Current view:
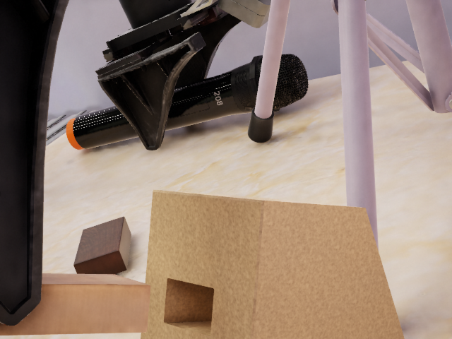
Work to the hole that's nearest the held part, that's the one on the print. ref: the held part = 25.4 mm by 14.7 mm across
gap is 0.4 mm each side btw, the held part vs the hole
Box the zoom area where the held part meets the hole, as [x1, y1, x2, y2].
[20, 99, 260, 339]
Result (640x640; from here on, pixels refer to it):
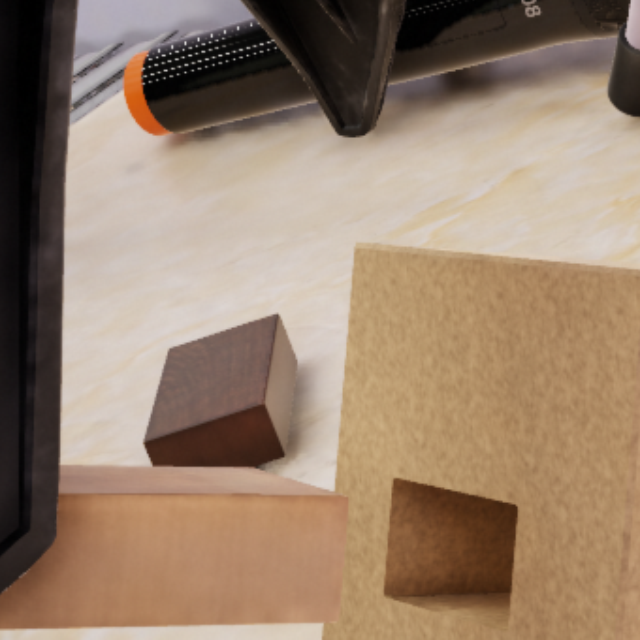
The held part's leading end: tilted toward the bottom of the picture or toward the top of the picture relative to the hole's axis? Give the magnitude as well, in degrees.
0.8 degrees down
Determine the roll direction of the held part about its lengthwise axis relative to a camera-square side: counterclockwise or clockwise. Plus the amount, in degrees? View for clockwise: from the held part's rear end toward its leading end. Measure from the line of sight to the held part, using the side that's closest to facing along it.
8.8 degrees clockwise
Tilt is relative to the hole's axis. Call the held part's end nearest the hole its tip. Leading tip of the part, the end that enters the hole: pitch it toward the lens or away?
Away
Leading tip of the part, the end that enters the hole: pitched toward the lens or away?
Toward the lens
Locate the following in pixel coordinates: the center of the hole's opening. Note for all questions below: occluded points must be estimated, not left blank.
[448, 552]
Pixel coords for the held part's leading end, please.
[297, 542]
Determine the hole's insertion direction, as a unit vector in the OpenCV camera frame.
[0.78, 0.07, 0.63]
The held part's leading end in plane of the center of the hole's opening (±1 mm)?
No
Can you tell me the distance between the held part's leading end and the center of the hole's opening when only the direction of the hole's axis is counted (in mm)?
22
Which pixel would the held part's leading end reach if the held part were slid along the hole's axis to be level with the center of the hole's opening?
[449, 539]
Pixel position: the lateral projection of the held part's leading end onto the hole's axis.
[296, 555]
